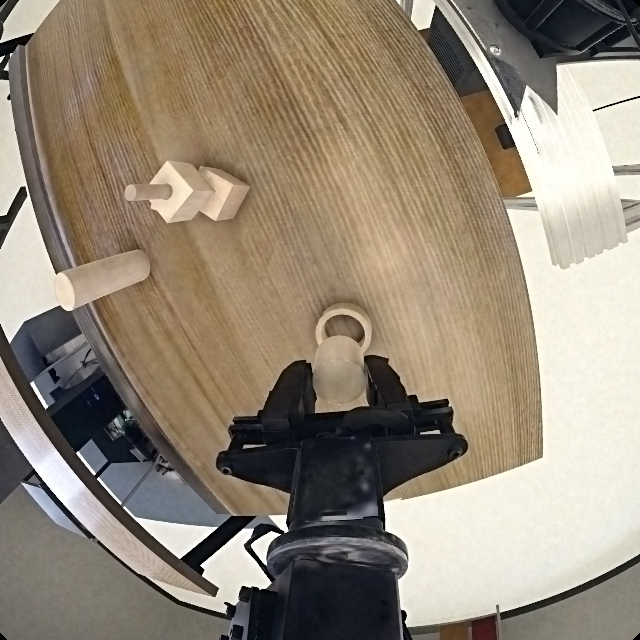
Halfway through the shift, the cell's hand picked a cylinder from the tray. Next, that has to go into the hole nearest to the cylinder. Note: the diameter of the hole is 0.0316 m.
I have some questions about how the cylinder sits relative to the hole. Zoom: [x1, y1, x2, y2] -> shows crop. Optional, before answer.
[280, 270, 410, 400]
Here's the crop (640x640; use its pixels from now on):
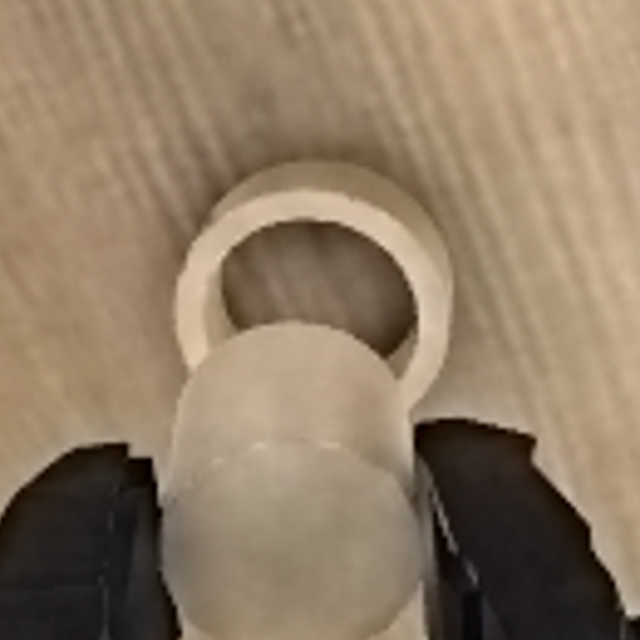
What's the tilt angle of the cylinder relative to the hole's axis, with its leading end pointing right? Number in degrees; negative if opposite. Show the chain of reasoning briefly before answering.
Leading end at [291, 427]
30 mm back along its center line: [292, 557]
If it were straight, that would be at [255, 555]
The difference has a component of 36.0 px right
At about 9.34 px/mm, that's 36.0 / 9.34 = 3.9 mm
Its back end leans asin(3.9 / 30) = 7° that way, so its leading end points left
Final answer: -7
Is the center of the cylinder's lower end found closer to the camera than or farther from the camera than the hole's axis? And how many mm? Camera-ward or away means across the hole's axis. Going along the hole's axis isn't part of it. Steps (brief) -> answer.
Leading end at [291, 427], hole at [309, 322]
Gap along the axis ≈ 36.8 mm
Pushed straight in, it lands at [323, 311]
Its miss has a component of 14.0 px closer to the camera
Scale that way ≈ 6.23 px/mm
Offset = 14.0 / 6.23 = 2.2 mm
Final answer: 2.2 mm closer
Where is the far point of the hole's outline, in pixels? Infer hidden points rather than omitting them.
[283, 415]
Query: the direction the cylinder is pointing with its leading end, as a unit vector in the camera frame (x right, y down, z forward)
[0.05, -0.36, 0.93]
